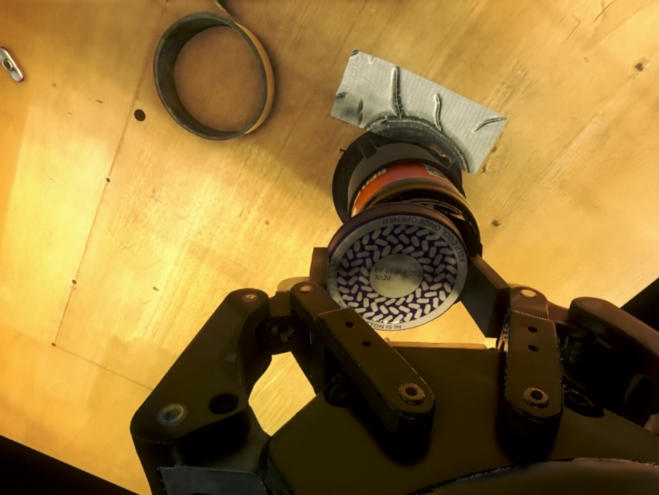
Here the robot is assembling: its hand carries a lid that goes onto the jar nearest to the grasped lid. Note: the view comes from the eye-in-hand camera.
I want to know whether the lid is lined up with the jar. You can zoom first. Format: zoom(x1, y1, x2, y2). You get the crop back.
zoom(220, 120, 500, 400)
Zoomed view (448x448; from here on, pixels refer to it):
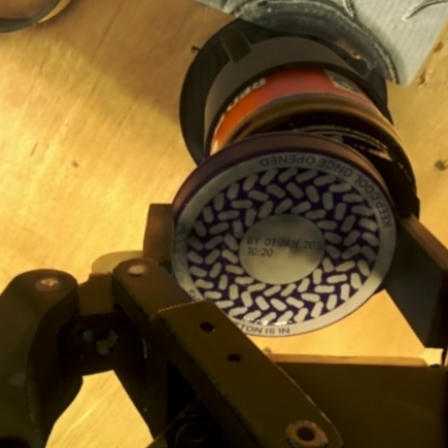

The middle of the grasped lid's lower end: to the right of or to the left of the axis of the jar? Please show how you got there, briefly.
Leading end at [277, 234], jar at [320, 233]
Gap along the axis ≈ 7.3 mm
Pushed straight on, it lands at [275, 223]
Its miss has a component of 41.8 px to the left
Scale that way ≈ 3.34 px/mm
Offset = 41.8 / 3.34 = 12.5 mm
=> left

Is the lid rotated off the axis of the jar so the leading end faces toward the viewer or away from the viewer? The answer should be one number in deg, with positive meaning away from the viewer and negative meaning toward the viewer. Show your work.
If it were straight, the lid would be seen about 29° from end-on
It's seen about 35° from end-on
Its tail end leans 35 - 29 = 6° away from the viewer, so its leading end points toward the viewer
=> -6

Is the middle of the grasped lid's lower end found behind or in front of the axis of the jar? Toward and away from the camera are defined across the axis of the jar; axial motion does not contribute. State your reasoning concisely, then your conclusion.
Leading end at [277, 234], jar at [320, 233]
Gap along the axis ≈ 7.3 mm
Pushed straight on, it lands at [275, 223]
Its miss has a component of 20.0 px toward the viewer
Scale that way ≈ 2.89 px/mm
Offset = 20.0 / 2.89 = 6.9 mm
=> in front

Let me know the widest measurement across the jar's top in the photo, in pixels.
198

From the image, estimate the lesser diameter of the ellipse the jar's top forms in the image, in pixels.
167

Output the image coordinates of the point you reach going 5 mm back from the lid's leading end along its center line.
[279, 244]

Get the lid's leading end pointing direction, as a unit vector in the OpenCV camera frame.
[0.01, -0.51, 0.86]
